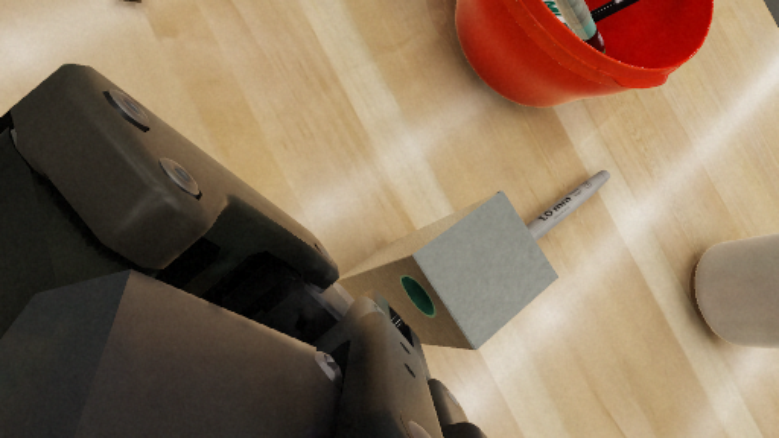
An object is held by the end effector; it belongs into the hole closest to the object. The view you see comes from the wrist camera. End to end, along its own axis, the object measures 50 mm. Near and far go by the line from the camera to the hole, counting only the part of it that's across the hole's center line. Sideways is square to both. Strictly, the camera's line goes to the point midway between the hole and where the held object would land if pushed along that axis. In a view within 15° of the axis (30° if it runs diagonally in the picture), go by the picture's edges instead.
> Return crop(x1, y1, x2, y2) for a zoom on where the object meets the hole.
crop(310, 190, 470, 350)
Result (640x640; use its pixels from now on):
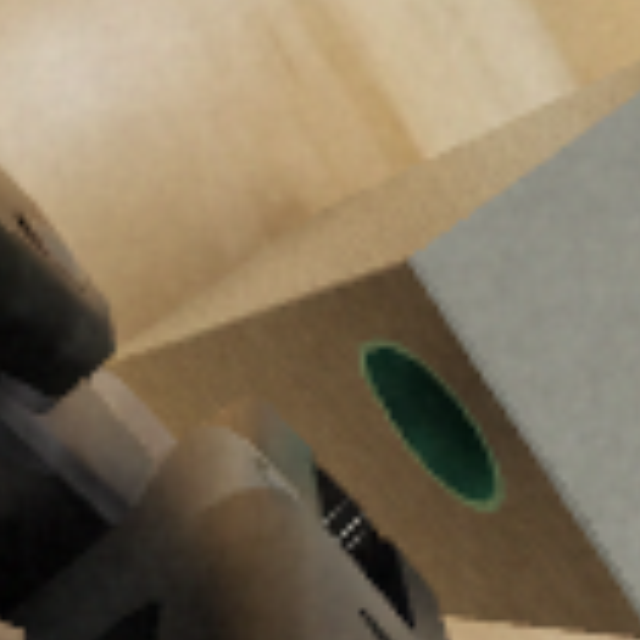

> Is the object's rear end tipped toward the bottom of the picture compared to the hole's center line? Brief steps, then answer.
Leading end at (330, 502)
10 mm back along its center line: (240, 592)
If it were straight, that would be at (230, 579)
The difference has a component of 15.8 px toward the bottom of the picture
At about 13.25 px/mm, that's 15.8 / 13.25 = 1.2 mm
Its rear end leans asin(1.2 / 10) = 7° that way, so its leading end points toward the top of the picture
Final answer: Yes
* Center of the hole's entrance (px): (428, 421)
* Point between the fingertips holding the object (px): (237, 585)
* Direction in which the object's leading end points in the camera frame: [0.70, -0.61, 0.38]
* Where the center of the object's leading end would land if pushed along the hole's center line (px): (431, 425)
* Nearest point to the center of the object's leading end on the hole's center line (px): (327, 499)
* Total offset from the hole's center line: 0.4 mm
